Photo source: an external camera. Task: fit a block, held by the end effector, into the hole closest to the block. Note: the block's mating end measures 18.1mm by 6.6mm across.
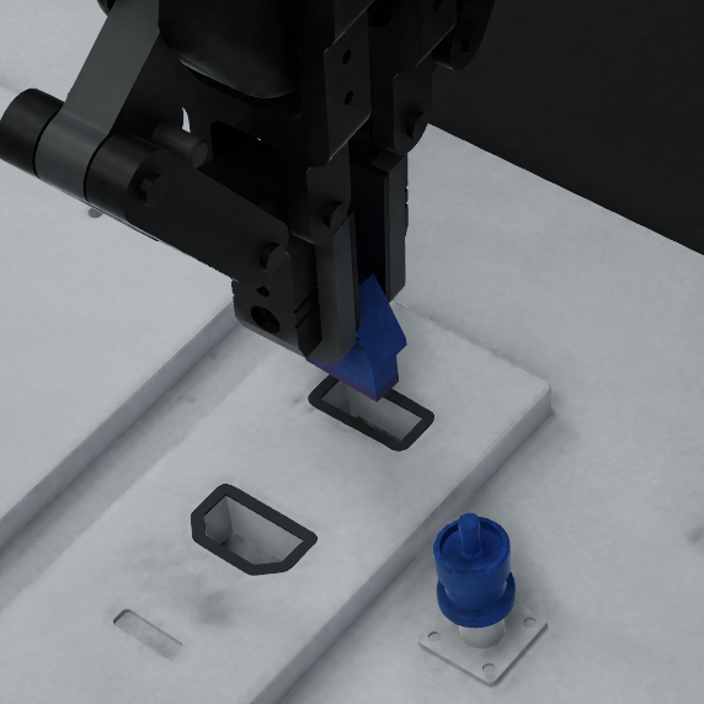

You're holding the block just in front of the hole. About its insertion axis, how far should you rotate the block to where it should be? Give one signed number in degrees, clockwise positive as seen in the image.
-2°
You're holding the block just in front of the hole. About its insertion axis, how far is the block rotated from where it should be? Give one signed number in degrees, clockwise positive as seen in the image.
+2°
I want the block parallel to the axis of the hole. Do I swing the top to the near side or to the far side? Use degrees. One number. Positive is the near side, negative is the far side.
-1
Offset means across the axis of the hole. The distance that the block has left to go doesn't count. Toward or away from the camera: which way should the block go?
Toward the camera
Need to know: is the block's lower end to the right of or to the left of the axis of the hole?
Left
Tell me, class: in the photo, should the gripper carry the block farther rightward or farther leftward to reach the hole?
It should carry it farther rightward.
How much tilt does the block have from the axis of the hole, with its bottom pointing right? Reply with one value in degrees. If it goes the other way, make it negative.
1
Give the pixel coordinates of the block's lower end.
[352, 371]
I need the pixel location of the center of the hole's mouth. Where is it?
[371, 407]
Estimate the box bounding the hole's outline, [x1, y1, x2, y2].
[319, 373, 423, 442]
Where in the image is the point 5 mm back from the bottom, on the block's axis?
[349, 353]
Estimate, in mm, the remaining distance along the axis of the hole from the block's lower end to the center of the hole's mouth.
9.2 mm
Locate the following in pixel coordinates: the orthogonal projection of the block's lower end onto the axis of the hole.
[367, 376]
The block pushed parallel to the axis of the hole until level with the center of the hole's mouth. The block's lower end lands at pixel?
[356, 402]
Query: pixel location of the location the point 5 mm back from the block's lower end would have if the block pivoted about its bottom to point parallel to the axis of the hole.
[350, 353]
